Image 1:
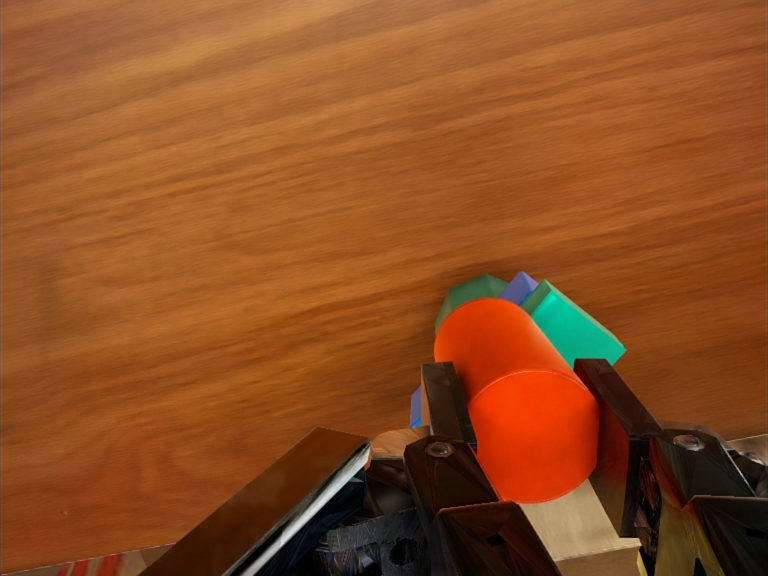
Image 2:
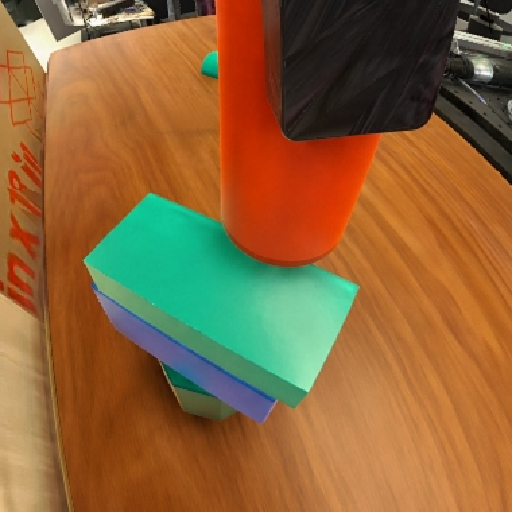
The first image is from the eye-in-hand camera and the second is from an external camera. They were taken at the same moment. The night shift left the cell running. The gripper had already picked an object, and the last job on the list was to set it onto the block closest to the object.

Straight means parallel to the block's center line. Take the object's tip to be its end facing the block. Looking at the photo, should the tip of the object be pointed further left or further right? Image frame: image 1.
It should be pointed further right.

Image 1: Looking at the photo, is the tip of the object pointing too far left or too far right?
It's pointing too far left.

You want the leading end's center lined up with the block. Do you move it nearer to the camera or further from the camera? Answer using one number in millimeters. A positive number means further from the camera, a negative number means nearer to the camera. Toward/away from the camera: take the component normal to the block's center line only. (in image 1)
19.5

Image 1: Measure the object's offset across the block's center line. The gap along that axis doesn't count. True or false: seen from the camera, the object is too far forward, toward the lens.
True

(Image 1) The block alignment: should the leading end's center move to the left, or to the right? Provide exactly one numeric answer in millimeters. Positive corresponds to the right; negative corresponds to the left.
4.8
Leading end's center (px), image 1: (486, 348)
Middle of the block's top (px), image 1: (519, 398)
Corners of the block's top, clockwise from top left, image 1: (551, 289), (627, 349), (490, 498), (417, 444)
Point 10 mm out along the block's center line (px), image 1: (524, 411)
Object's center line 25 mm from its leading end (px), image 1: (501, 378)
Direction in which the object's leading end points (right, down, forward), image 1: [-0.01, -0.22, 0.98]
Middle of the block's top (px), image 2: (216, 274)
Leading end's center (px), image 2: (282, 214)
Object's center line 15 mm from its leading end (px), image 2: (291, 167)
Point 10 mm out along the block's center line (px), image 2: (215, 246)
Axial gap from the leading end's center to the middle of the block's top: 5.9 mm
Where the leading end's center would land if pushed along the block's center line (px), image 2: (279, 231)
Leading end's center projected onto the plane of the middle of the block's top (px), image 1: (485, 341)
